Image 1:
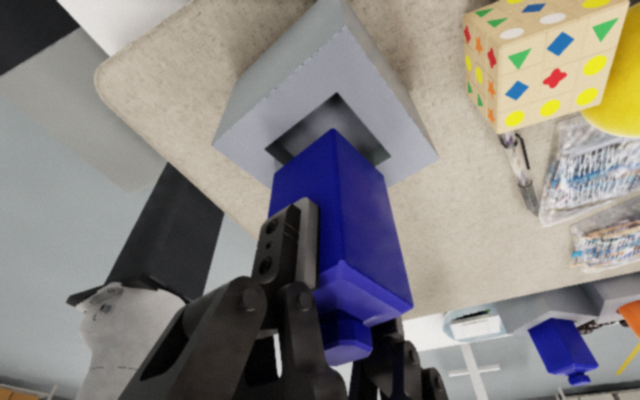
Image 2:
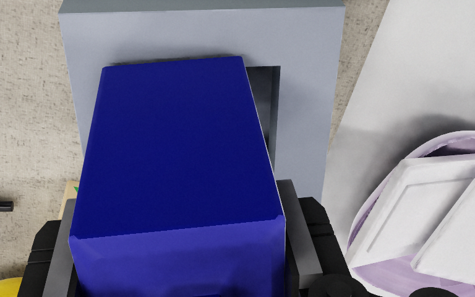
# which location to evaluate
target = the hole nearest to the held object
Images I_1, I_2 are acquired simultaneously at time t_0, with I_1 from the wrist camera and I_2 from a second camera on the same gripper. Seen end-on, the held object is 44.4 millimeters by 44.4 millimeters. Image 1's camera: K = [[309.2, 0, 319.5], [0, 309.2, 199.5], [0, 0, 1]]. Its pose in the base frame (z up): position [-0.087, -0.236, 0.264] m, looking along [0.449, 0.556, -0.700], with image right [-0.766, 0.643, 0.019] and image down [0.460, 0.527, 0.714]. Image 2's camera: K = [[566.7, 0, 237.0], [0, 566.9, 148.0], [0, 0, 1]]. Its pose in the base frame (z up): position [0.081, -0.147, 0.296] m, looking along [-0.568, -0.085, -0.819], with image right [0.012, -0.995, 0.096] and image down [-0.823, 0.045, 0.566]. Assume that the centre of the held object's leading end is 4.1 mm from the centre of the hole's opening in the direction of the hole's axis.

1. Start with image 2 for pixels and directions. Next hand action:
Twist the held object 3 degrees clockwise, as seen from its back end. Move the held object 9 mm right and 8 mm away from the camera. Then slide it straight in.
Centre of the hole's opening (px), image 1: (328, 152)
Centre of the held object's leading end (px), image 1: (329, 174)
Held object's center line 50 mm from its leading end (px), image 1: (332, 248)
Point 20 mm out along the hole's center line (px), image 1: (330, 177)
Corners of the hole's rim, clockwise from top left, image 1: (263, 148), (336, 91), (392, 156), (322, 198)
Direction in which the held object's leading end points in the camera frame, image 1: [-0.01, -0.71, 0.70]
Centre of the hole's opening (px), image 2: (207, 131)
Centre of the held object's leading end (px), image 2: (179, 119)
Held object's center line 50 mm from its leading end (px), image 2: (183, 219)
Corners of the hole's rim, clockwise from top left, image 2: (129, 69), (281, 64), (274, 183), (142, 190)
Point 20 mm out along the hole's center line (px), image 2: (210, 164)
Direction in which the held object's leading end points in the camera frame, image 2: [-0.11, -0.56, 0.82]
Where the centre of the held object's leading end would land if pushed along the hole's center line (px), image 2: (179, 113)
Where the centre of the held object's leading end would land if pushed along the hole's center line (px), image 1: (328, 170)
